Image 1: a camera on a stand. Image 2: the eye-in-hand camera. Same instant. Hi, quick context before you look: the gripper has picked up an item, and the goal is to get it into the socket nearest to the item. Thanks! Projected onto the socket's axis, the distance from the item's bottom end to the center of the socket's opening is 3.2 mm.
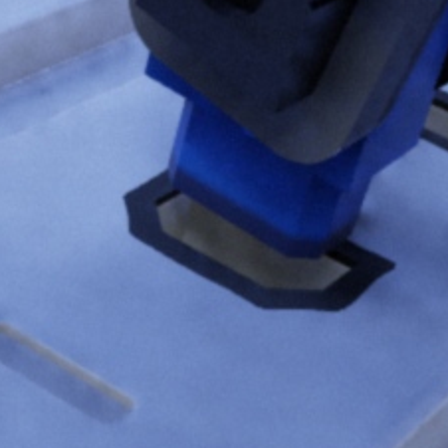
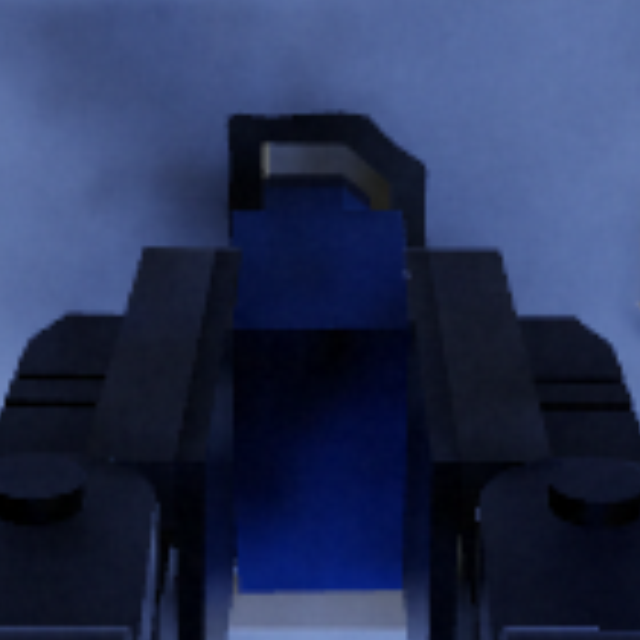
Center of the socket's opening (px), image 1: (245, 237)
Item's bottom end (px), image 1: (252, 205)
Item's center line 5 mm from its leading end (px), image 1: (266, 160)
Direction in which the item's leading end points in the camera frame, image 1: [-0.26, 0.82, 0.51]
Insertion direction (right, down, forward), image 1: [-0.20, 0.86, 0.46]
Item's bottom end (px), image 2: (319, 269)
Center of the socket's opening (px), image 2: (324, 245)
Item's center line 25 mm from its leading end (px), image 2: (319, 448)
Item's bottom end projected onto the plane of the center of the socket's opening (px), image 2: (320, 246)
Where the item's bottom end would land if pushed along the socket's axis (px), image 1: (246, 235)

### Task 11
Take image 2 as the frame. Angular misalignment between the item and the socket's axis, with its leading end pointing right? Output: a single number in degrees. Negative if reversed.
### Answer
-1

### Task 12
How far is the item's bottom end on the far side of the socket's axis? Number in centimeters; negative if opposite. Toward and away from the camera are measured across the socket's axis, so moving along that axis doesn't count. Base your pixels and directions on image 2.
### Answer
0.01

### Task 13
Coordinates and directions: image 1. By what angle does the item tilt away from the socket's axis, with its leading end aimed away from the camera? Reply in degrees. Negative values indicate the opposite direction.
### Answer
3
